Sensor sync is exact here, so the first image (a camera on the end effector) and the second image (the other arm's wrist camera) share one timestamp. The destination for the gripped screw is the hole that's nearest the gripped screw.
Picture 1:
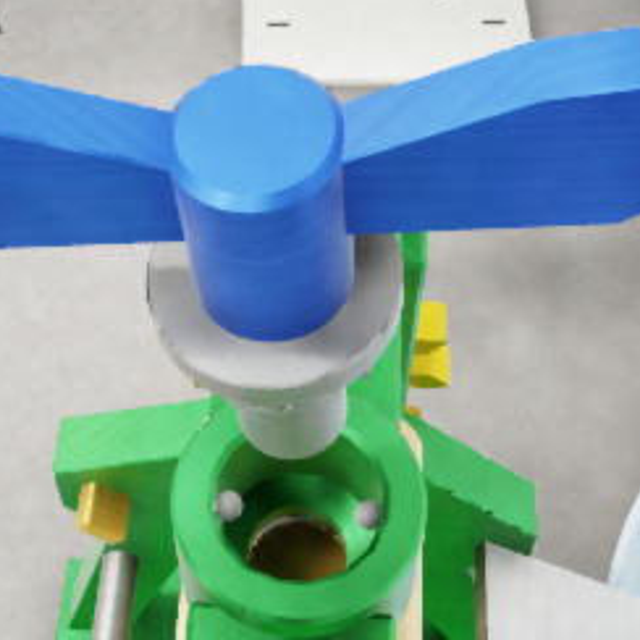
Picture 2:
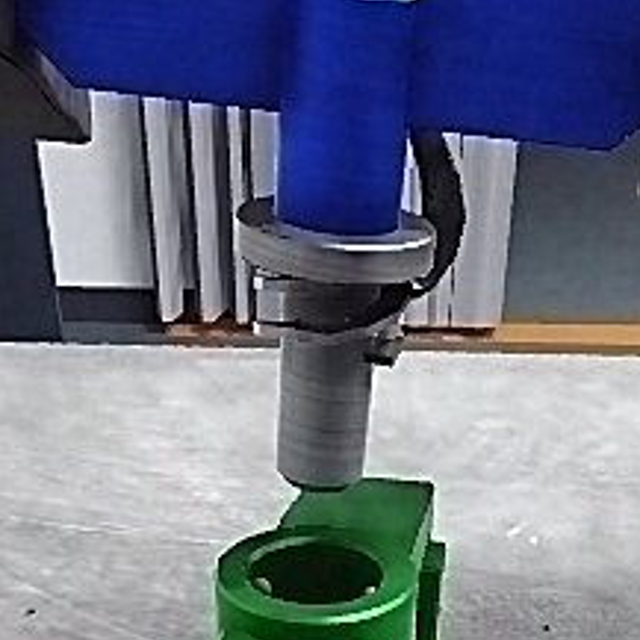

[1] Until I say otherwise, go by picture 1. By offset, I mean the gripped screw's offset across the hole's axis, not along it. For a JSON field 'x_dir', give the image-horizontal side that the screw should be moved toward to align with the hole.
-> right
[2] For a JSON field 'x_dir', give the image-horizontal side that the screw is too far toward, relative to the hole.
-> left
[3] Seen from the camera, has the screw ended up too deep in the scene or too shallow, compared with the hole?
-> Too deep
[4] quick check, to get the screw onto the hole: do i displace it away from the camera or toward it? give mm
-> toward the camera, 3 mm
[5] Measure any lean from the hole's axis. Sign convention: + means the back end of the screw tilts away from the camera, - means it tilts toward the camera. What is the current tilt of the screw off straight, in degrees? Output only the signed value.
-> -2
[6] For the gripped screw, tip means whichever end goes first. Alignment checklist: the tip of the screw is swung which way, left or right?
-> right
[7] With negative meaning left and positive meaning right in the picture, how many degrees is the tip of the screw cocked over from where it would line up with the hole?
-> 4°
